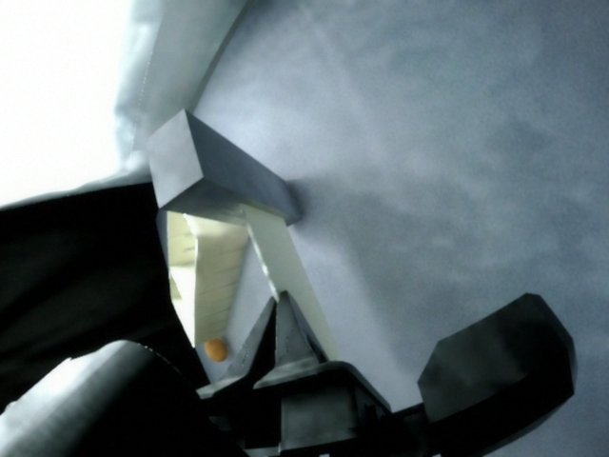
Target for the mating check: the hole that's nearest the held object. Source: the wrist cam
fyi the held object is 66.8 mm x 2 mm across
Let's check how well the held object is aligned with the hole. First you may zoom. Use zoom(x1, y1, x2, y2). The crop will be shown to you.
zoom(140, 120, 360, 340)
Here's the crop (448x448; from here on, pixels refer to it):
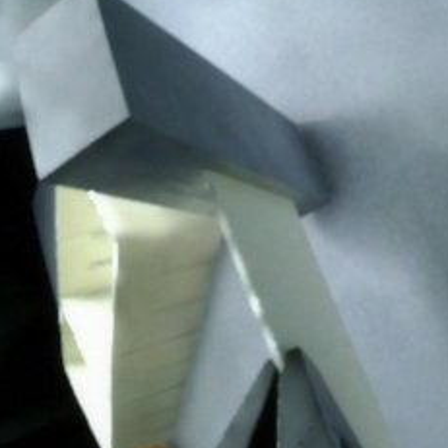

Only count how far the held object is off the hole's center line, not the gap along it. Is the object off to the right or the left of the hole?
It's off to the right.

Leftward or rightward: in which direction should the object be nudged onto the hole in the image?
Leftward

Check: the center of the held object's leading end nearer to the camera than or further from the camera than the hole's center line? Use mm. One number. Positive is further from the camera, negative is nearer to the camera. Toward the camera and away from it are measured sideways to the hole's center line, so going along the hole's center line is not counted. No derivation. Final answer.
0

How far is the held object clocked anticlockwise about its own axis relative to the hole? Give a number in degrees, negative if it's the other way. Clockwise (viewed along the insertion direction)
0
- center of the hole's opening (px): (221, 200)
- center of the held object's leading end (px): (253, 188)
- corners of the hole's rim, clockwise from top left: (155, 188), (169, 180), (269, 208), (258, 214)
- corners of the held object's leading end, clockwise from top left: (201, 172), (207, 169), (291, 200), (287, 202)
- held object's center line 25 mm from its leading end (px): (281, 258)
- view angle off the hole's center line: 72°
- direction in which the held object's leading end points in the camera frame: [-0.39, -0.90, 0.20]
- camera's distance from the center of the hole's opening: 18.3 cm
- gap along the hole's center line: 0 mm
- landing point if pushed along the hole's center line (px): (253, 187)
